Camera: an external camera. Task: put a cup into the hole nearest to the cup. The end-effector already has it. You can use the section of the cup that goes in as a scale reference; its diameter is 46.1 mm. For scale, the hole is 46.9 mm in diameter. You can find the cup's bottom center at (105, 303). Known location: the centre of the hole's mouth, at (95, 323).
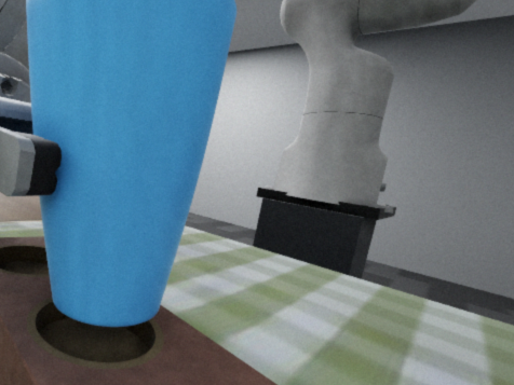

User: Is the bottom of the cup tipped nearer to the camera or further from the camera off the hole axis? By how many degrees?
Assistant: nearer, 2°
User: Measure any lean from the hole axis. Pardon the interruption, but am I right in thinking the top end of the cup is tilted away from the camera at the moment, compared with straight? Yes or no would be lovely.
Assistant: Yes
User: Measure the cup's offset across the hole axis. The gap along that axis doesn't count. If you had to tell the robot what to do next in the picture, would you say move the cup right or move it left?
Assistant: I'd say move it left.
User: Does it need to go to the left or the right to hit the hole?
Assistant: left
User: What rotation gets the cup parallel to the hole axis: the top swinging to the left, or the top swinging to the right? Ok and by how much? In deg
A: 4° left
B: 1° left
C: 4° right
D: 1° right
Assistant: C
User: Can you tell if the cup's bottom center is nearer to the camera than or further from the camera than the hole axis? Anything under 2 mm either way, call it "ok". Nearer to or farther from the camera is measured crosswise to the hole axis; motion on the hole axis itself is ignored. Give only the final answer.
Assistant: further
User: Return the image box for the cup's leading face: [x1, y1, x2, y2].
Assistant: [52, 284, 158, 329]
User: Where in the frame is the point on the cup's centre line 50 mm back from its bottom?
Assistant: (115, 180)
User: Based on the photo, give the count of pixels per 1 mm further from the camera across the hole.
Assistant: 1.3
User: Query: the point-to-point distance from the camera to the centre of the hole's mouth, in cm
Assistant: 13.8 cm
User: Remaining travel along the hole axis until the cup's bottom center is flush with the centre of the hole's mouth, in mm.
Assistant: 6.7 mm
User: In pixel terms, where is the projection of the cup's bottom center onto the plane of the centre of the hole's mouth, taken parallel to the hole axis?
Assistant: (103, 318)
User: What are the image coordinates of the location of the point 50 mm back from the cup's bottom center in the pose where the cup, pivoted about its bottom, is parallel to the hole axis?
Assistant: (124, 181)
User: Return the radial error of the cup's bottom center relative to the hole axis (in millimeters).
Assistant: 5.5 mm
